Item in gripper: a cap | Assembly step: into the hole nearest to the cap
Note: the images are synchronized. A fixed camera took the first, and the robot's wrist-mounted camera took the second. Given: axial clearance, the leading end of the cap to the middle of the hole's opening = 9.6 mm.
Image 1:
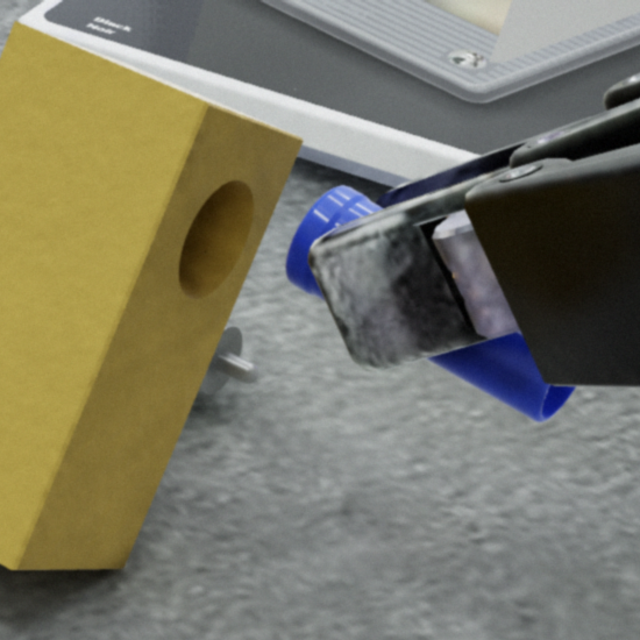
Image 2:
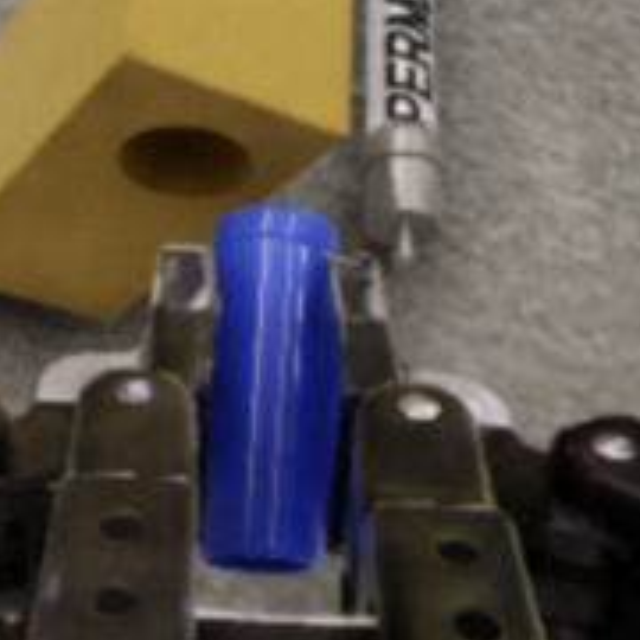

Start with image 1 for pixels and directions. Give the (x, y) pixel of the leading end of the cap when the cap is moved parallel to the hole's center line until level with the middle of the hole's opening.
[264, 210]

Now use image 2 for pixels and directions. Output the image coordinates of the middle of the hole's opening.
[185, 163]

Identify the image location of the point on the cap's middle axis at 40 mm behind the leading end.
[260, 521]

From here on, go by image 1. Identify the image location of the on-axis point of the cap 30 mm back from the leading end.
[479, 327]

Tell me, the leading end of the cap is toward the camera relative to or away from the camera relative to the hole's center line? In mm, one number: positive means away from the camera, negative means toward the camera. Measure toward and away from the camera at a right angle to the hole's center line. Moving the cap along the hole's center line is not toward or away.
11

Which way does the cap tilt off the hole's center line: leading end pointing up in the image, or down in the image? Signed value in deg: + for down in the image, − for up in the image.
-5

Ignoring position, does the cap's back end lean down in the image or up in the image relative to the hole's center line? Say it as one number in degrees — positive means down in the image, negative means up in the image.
5

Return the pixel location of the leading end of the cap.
[315, 233]

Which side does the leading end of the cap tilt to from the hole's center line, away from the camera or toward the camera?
toward

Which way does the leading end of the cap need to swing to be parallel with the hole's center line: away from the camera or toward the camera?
away

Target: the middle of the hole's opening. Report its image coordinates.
[216, 240]

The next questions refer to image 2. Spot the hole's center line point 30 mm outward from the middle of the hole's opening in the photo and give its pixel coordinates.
[169, 360]

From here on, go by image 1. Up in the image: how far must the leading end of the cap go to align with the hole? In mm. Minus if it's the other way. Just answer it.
-7

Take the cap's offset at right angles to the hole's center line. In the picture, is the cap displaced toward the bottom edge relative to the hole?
No

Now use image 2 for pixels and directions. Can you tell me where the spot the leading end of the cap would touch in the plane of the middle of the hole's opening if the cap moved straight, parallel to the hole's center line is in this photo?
[277, 168]

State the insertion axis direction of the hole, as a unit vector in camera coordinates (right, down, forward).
[0.06, -0.87, 0.49]

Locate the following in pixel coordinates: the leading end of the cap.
[275, 228]

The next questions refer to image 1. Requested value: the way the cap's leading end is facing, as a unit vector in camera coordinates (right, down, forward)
[-0.77, -0.49, 0.40]

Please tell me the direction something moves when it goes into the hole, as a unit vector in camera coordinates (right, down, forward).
[-0.79, -0.40, 0.47]

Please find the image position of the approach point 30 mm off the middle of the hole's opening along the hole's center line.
[384, 316]

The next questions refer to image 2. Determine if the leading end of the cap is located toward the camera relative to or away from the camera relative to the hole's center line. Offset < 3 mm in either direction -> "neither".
neither
